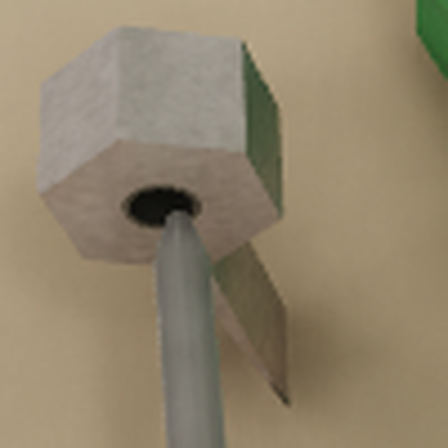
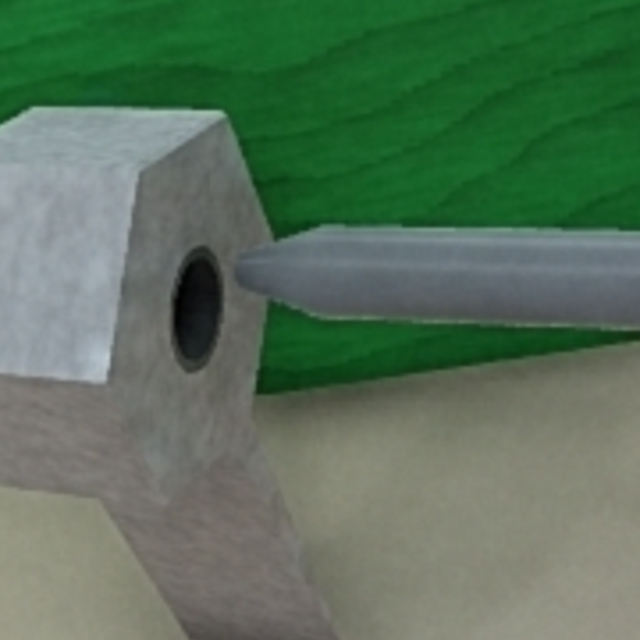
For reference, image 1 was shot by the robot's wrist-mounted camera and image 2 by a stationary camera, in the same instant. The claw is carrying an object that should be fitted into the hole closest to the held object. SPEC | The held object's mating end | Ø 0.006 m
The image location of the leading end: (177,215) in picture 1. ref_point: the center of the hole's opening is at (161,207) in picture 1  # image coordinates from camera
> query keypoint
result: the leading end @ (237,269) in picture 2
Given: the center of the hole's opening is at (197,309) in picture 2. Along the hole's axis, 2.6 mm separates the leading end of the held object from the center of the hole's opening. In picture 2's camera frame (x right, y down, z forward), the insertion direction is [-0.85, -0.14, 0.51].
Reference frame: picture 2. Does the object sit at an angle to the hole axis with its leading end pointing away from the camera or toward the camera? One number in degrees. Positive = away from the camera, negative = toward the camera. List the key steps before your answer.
If it were straight, the object would be seen about 66° from end-on
It's seen about 68° from end-on
Its tail end leans 68 - 66 = 2° away from the camera, so its leading end points toward the camera
Final answer: -2
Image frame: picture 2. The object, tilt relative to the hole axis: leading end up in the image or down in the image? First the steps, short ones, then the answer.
Leading end at (237,269)
20 mm back along its center line: (535,277)
If it were straight, that would be at (530,288)
The difference has a component of 11.2 px up in the image
At about 16.2 px/mm, that's 11.2 / 16.2 = 0.7 mm
Its tail end leans asin(0.7 / 20) = 2° that way, so its leading end points down in the image
Final answer: Down
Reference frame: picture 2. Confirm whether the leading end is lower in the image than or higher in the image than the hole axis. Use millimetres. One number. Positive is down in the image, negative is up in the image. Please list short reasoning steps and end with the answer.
Leading end at (237,269), hole at (197,309)
Gap along the axis ≈ 2.6 mm
Pushed straight in, it lands at (202,267)
Its miss has a component of 42.5 px up in the image
Scale that way ≈ 14.89 px/mm
Offset = 42.5 / 14.89 = 2.9 mm
Final answer: -2.9
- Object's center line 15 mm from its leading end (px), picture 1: (187,334)
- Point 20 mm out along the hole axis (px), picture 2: (483,331)
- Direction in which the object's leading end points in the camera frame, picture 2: [-0.87, -0.10, 0.47]
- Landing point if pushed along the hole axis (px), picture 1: (177,195)
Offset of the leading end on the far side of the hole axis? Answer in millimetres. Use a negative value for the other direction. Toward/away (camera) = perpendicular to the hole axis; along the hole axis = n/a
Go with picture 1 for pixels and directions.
-2.3
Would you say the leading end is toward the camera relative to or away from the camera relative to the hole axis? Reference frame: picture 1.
Toward
